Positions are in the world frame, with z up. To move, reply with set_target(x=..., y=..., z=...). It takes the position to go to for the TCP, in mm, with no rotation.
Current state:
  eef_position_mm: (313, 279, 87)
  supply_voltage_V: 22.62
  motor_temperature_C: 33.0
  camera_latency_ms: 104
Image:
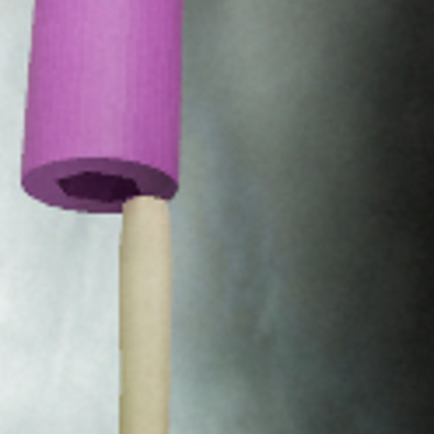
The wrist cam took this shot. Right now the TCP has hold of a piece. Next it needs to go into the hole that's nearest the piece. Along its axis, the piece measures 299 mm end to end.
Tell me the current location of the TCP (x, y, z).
(313, 279, 87)
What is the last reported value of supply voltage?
22.62 V
